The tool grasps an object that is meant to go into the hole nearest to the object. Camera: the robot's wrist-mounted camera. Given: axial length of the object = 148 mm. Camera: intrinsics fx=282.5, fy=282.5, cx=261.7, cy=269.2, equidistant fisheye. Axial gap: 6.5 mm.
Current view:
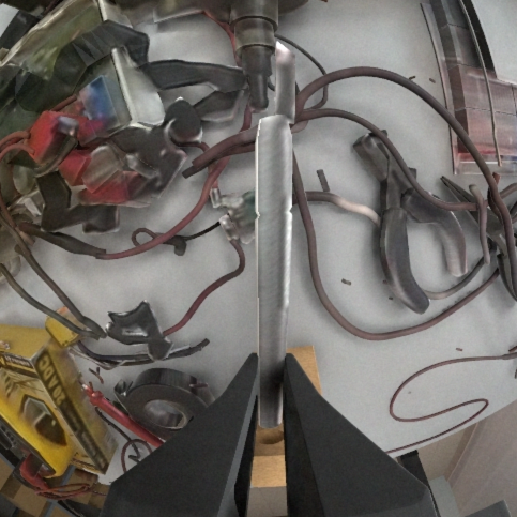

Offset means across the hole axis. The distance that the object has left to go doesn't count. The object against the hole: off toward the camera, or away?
away
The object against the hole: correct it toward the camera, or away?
toward the camera
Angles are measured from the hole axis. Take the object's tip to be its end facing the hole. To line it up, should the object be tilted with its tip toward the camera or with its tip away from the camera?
Tilt it 7° with its tip toward the camera.
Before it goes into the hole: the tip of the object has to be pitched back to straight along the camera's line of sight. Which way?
Toward the lens
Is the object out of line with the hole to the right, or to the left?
right
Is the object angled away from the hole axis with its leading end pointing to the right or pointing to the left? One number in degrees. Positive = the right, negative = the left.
-7
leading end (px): [269, 425]
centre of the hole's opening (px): [269, 436]
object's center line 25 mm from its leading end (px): [270, 393]
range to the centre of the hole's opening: 14.5 cm
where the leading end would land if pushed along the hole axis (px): [270, 433]
